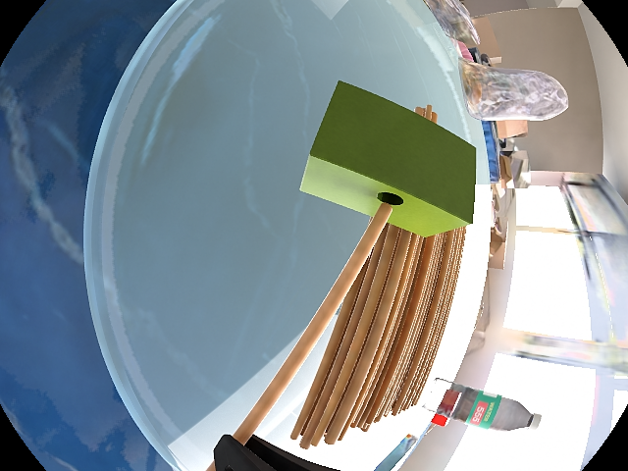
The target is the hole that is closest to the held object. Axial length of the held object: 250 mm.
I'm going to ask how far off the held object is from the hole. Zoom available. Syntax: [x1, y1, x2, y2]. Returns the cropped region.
[340, 170, 440, 270]
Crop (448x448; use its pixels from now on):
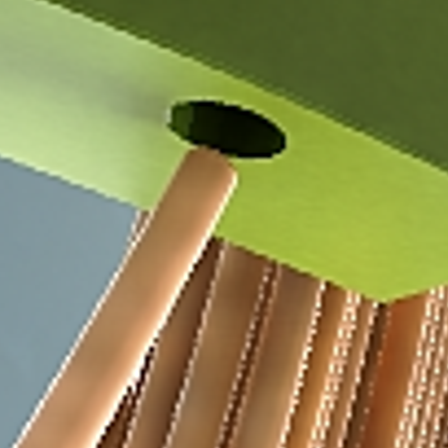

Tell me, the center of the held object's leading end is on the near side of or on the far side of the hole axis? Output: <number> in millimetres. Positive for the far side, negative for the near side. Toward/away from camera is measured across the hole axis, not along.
+0.2

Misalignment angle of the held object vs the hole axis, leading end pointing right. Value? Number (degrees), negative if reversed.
+14

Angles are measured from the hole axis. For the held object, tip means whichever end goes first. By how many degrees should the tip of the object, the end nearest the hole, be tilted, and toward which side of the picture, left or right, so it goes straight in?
14° to the left

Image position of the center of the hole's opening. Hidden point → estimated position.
(225, 131)

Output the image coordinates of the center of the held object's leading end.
(215, 158)

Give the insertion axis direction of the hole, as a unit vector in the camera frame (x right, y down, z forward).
[0.30, -0.93, 0.19]

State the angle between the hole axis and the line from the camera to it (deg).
66°

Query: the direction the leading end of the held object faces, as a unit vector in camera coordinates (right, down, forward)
[0.52, -0.85, 0.13]

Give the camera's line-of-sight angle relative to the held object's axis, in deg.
68°

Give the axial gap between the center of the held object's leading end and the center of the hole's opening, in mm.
2.7 mm

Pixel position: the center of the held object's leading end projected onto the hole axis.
(219, 158)

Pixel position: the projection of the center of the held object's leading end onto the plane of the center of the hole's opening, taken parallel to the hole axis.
(221, 131)
